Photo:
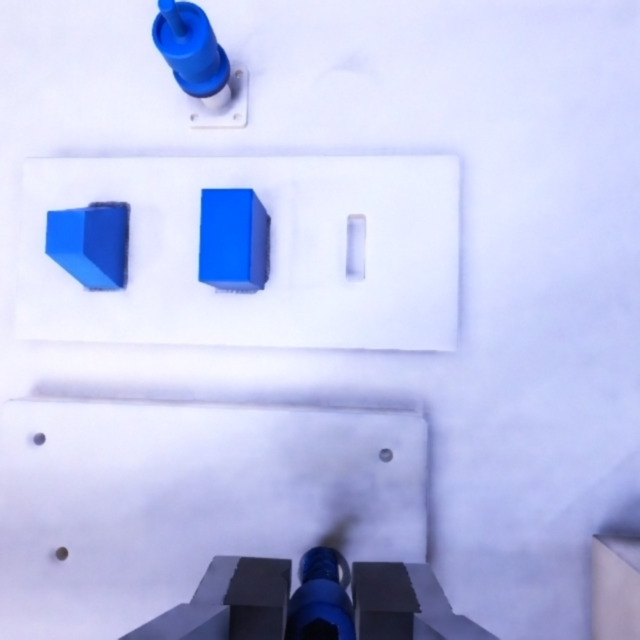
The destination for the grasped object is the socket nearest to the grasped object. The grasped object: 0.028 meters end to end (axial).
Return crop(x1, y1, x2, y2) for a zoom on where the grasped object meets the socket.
crop(220, 440, 420, 640)
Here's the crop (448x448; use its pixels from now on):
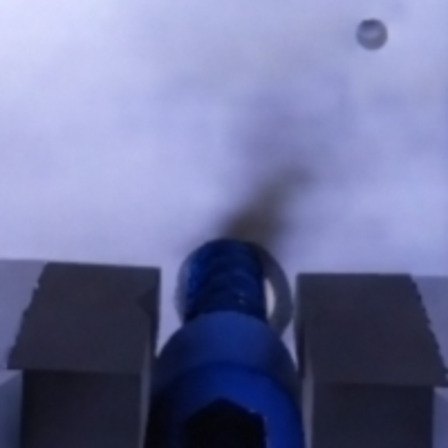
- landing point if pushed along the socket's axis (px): (228, 262)
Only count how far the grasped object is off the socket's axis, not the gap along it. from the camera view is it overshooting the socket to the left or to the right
to the left
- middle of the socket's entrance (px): (233, 300)
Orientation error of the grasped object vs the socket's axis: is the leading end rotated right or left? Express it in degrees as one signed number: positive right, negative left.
-3.0
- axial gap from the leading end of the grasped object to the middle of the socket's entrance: 3.0 mm
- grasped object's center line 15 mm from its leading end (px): (225, 355)
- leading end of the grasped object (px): (226, 277)
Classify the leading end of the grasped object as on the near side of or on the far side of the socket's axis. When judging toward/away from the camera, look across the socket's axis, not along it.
near side
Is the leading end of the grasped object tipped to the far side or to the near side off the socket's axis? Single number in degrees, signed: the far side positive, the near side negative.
5.3
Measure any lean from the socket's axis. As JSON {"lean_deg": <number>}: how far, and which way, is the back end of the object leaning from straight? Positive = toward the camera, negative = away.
{"lean_deg": 5.3}
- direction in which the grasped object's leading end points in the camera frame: [0.01, 0.13, 0.99]
